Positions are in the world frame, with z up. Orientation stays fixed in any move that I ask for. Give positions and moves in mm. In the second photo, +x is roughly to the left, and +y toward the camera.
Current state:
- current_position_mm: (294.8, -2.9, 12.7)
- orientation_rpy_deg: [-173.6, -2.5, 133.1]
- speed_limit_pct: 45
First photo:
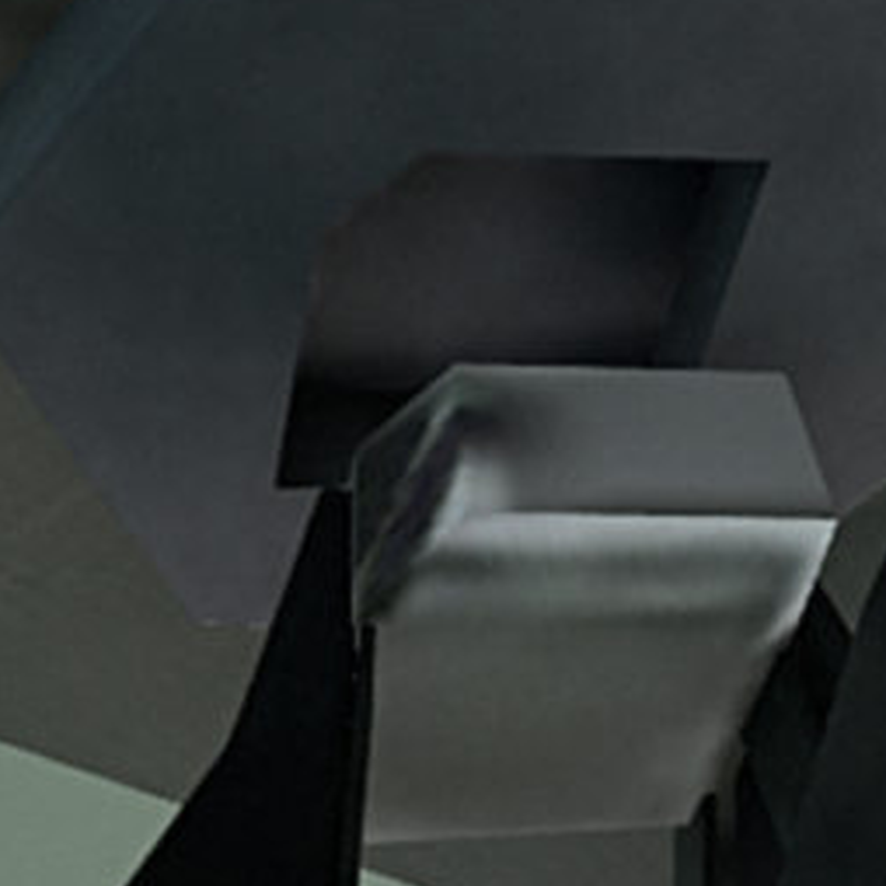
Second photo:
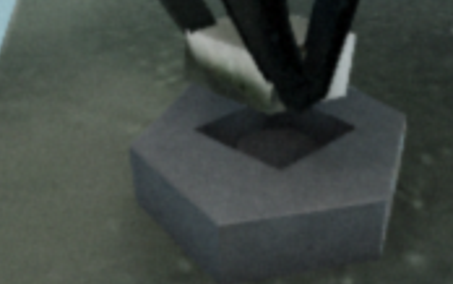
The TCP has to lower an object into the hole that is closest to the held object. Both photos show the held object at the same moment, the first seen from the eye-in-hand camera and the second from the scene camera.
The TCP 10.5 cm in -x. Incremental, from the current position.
(-105.0, 0.0, 0.0)
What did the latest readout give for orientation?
[-173.6, -2.5, 133.1]
